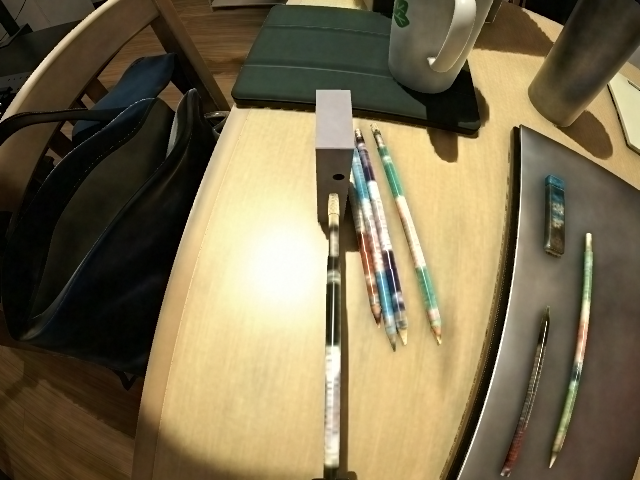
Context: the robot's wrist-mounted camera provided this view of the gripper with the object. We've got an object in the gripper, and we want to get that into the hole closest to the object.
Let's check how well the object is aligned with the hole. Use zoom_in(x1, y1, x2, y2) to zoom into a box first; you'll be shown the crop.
zoom_in(270, 150, 370, 250)
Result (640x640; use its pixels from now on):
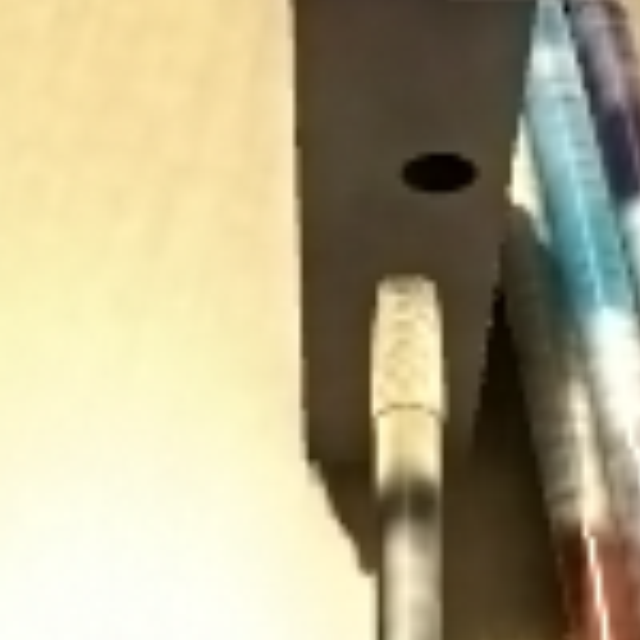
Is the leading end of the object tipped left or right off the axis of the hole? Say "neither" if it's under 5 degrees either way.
neither
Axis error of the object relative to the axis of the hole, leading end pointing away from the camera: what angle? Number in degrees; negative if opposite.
+7
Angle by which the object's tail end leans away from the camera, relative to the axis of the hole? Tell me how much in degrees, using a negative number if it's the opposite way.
-7
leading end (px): (407,287)
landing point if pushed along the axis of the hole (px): (406,221)
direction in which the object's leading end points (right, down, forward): [0.02, -0.89, 0.45]
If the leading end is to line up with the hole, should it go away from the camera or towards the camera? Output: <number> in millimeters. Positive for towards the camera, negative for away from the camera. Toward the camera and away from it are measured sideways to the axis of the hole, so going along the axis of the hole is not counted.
+8.9
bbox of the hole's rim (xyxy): [399, 153, 478, 193]
